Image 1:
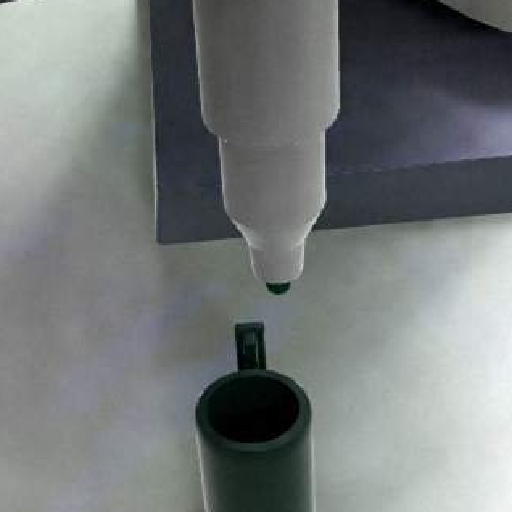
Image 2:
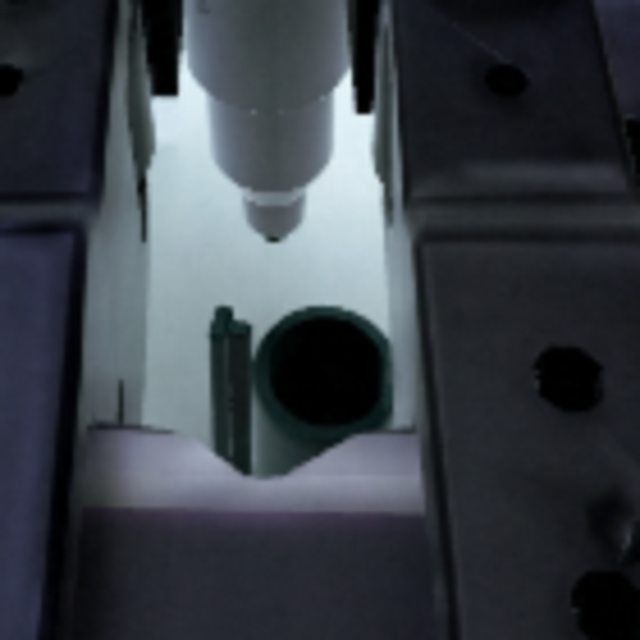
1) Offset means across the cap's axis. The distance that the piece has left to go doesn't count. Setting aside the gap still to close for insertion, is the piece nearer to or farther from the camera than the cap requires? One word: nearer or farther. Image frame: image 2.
farther

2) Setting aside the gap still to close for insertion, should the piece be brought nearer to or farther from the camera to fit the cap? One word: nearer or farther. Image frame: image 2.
nearer

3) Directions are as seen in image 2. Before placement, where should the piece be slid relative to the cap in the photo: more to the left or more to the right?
It should be slid more to the right.

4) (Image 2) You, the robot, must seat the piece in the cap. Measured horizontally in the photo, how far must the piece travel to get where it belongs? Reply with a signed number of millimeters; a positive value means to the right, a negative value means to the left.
+6 mm

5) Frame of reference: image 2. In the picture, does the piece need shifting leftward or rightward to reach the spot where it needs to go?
It needs shifting rightward.
